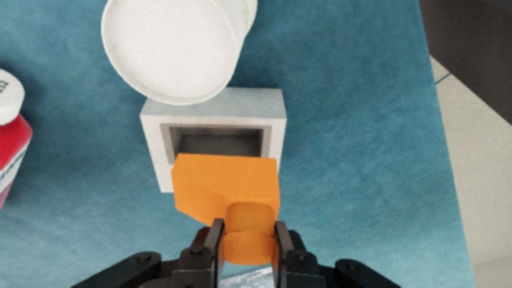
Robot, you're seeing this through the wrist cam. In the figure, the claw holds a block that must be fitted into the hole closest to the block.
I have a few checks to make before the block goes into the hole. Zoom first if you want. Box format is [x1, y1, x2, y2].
[120, 48, 360, 288]
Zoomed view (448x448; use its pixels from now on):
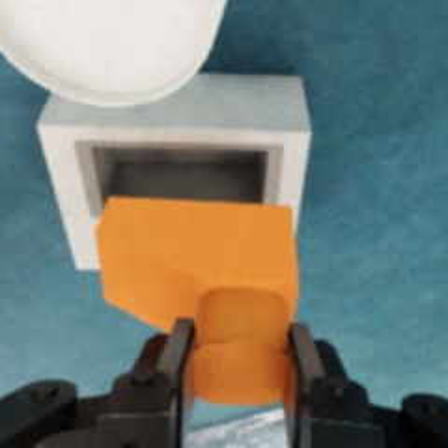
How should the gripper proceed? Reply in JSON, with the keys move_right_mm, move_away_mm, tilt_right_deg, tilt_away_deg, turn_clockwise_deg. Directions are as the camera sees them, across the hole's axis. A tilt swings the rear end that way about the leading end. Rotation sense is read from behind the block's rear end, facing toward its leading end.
{"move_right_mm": -8.7, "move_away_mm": 0.2, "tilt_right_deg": 3, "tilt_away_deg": 8, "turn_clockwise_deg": 0}
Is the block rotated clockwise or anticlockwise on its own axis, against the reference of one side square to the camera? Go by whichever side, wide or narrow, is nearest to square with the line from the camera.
anticlockwise
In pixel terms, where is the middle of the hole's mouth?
(182, 183)
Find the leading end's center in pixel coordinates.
(200, 236)
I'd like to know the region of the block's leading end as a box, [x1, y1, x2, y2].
[108, 195, 292, 272]
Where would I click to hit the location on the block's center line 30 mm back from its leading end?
(191, 298)
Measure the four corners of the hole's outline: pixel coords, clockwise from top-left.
(90, 146), (268, 150), (262, 215), (103, 212)
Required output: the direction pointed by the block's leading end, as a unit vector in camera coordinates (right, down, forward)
[0.01, -0.56, 0.83]
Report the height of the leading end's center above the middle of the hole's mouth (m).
0.0279 m
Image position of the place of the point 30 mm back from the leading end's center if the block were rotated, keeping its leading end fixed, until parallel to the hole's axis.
(196, 306)
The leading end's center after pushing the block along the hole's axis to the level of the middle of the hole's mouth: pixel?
(203, 184)
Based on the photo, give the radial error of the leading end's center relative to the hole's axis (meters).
0.0087 m
